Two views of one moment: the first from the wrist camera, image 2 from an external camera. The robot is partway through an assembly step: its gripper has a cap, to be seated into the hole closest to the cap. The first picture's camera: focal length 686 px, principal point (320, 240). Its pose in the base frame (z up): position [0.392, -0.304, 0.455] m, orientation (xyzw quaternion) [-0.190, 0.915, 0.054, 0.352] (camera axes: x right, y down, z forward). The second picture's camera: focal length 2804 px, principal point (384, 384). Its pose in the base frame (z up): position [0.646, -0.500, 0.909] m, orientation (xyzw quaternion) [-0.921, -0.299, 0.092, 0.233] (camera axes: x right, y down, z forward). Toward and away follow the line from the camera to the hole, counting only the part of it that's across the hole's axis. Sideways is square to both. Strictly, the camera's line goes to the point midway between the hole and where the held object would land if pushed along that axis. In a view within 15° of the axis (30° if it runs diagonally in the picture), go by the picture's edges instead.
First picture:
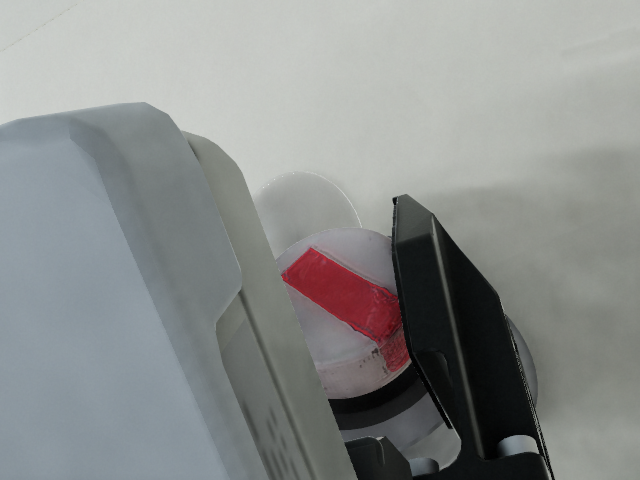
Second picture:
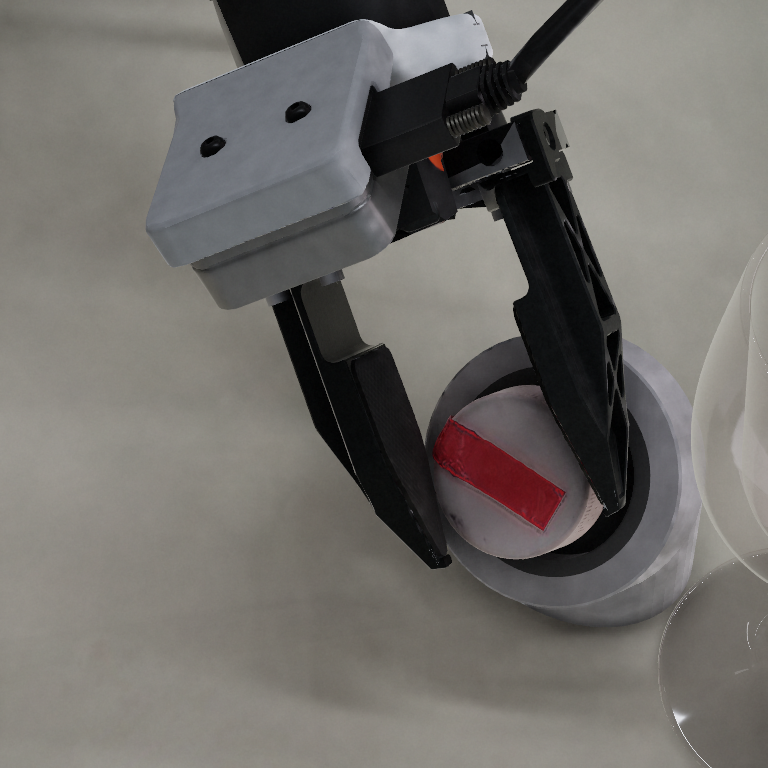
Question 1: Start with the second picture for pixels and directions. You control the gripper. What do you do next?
Move the cap 0.19 cm toward the bottom of the picture. Then push it straight in.

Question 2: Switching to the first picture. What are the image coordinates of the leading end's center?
(347, 324)

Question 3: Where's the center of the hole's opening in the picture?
(352, 335)

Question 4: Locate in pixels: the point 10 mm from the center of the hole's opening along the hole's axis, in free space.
(341, 313)

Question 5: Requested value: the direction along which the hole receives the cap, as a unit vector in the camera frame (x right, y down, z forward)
[0.30, 0.62, 0.72]

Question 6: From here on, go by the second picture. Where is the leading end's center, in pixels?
(531, 468)

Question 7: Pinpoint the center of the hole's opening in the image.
(549, 471)

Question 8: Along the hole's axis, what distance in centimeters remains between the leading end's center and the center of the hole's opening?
0.77 cm

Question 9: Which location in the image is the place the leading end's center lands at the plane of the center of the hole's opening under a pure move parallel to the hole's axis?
(543, 464)

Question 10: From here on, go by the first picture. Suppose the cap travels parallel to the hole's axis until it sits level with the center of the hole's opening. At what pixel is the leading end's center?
(356, 341)
